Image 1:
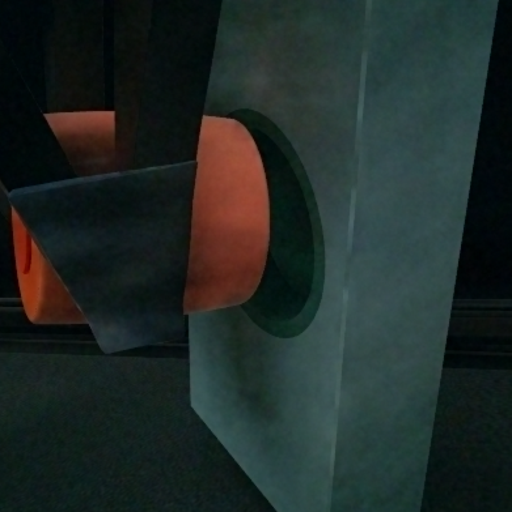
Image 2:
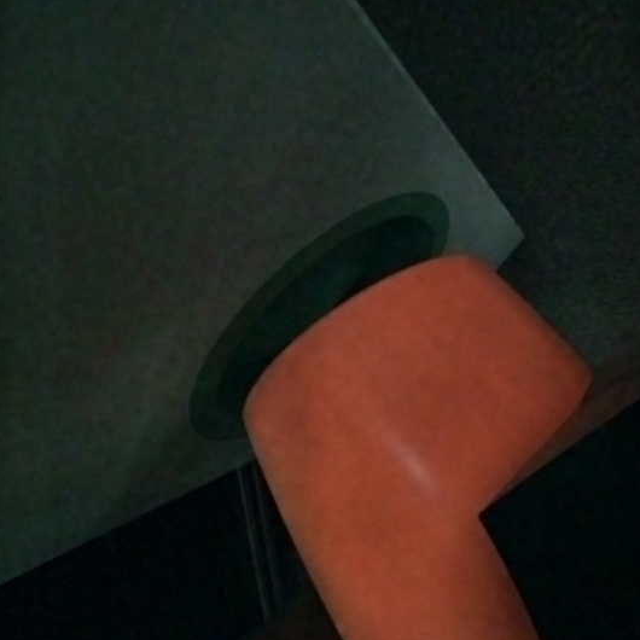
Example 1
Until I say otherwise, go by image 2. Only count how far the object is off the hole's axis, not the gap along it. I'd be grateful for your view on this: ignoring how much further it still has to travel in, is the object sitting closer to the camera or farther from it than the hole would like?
closer
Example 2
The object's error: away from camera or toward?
Toward the camera.
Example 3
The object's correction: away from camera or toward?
Away from the camera.
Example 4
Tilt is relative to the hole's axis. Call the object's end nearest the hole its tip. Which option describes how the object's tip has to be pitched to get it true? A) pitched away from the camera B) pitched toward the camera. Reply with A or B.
B
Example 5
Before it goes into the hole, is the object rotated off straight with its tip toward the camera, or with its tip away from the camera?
It's rotated with its tip away from the camera.
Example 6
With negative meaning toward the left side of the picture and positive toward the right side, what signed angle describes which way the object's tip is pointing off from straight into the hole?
+10°
